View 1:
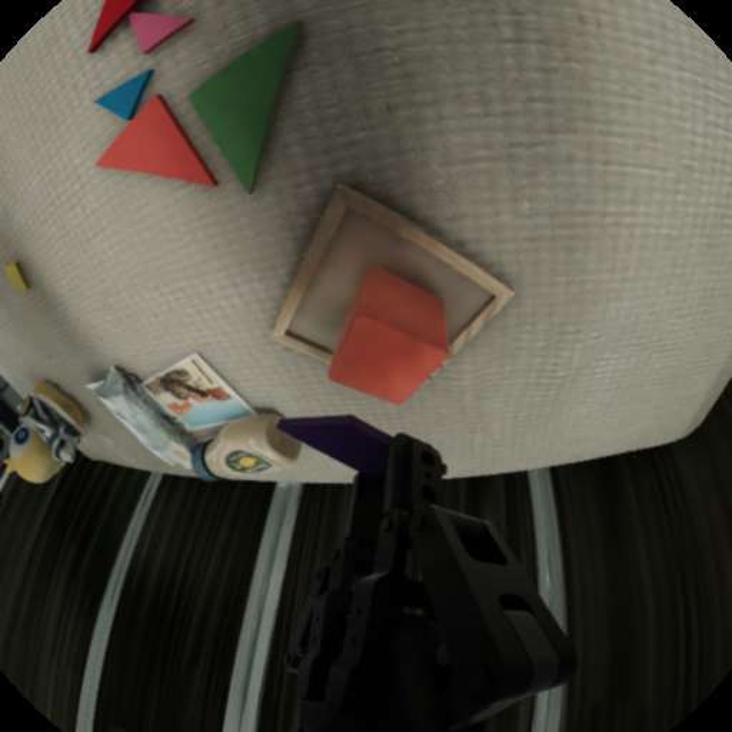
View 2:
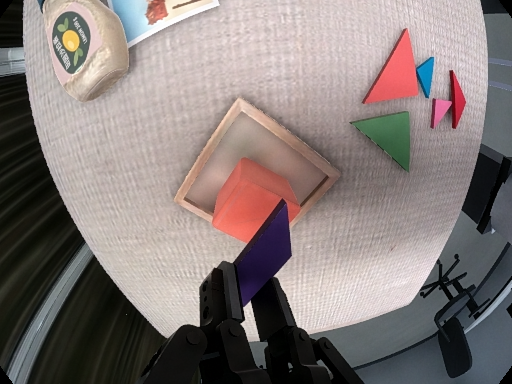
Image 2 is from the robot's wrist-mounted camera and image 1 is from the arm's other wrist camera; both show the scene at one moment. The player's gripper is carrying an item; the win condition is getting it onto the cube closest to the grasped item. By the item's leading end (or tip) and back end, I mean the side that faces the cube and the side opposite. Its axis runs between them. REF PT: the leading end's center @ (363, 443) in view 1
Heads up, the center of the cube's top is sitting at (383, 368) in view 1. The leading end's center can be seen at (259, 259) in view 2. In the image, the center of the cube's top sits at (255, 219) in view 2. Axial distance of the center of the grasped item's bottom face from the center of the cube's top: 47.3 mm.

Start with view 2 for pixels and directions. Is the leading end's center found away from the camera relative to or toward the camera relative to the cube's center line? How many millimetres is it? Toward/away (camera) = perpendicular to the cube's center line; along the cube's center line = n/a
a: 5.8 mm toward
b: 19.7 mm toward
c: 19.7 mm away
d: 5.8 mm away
a

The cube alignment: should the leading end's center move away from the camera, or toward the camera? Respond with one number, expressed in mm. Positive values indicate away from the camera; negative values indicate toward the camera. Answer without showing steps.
5.8

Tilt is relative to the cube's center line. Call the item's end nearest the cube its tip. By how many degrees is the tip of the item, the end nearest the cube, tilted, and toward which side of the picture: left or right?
12° to the left

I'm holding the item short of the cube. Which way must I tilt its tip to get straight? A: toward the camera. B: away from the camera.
A

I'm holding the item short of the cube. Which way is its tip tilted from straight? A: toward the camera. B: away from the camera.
B
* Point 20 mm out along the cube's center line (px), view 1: (380, 396)
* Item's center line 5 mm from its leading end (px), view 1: (361, 452)
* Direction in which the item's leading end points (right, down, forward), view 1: [0.20, -0.56, 0.80]
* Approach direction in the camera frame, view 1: [0.10, -0.71, 0.69]
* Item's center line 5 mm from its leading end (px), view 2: (261, 264)
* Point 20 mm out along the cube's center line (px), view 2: (256, 236)
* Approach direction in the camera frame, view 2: [-0.04, -0.48, 0.88]
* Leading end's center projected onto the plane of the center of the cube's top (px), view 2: (255, 213)
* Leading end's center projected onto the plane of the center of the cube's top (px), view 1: (372, 368)

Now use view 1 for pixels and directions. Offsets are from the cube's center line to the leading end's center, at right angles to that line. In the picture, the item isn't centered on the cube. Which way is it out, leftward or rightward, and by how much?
Leftward, 5.8 mm

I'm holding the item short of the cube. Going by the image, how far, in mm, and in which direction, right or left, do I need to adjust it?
5.8 mm, right
